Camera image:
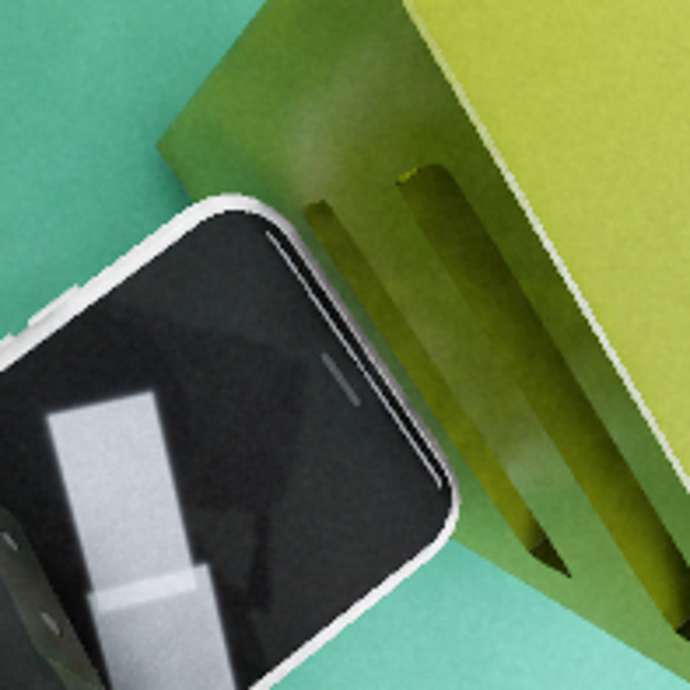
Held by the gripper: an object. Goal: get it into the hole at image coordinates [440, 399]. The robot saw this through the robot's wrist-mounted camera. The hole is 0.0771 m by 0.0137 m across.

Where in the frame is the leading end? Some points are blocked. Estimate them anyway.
(368, 347)
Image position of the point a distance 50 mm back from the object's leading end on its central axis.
(137, 523)
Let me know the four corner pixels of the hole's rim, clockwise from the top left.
(296, 207), (326, 198), (577, 582), (528, 555)
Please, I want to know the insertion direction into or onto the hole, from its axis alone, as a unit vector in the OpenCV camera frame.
[0.78, -0.61, 0.11]
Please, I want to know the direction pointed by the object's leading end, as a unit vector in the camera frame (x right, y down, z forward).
[0.79, -0.60, 0.06]
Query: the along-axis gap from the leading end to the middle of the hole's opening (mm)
2.0 mm
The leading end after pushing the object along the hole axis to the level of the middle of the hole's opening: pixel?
(377, 340)
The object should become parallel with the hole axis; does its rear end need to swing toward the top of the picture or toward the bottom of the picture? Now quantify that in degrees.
Down, 1 degree
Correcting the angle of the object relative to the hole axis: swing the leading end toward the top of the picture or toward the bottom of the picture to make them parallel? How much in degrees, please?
Up, 1 degree
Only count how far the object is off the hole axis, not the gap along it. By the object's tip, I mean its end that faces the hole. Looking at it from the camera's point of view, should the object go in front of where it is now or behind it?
front
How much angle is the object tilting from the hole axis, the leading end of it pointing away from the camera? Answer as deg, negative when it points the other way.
-3
